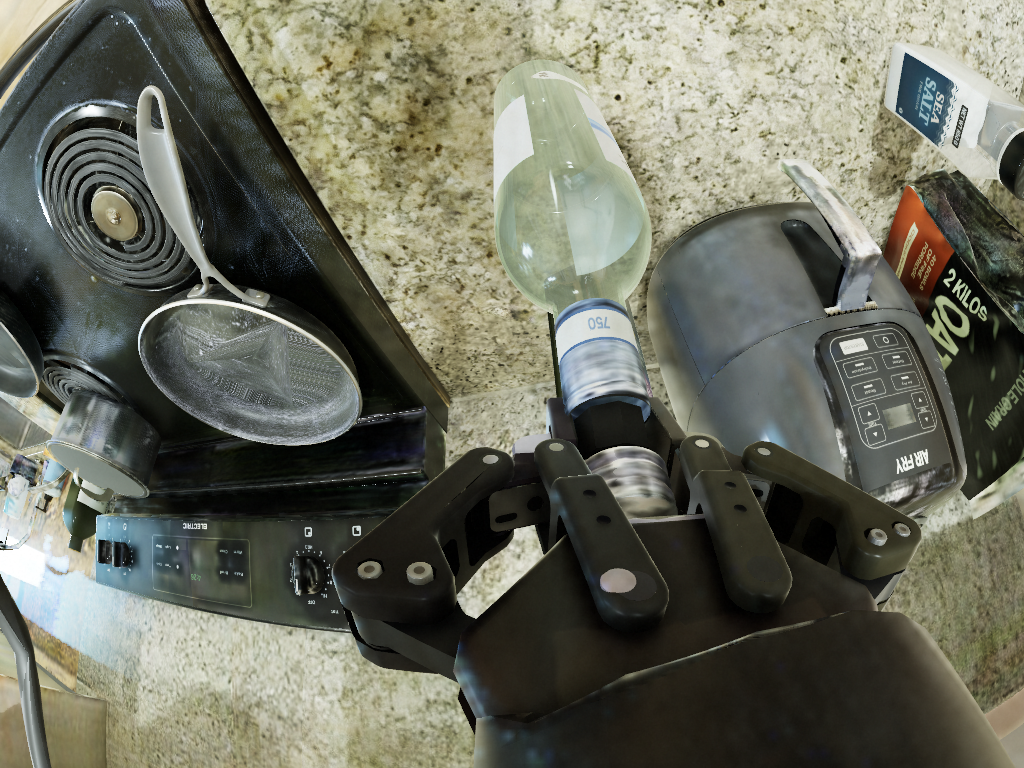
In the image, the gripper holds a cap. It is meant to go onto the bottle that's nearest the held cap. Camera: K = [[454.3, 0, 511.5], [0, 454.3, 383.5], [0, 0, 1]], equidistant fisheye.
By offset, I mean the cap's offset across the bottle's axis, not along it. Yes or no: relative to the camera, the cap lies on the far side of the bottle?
No
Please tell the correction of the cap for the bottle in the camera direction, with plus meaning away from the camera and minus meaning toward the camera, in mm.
+2 mm
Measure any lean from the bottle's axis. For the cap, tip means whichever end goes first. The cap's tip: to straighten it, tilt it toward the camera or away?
Toward, by 16°.
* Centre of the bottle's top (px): (615, 460)
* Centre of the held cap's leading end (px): (619, 476)
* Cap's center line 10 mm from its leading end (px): (624, 502)
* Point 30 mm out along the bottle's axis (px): (628, 551)
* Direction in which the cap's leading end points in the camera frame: [0.02, -0.64, 0.77]
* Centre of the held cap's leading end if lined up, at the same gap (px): (618, 479)
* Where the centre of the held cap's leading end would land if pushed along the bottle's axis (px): (617, 457)
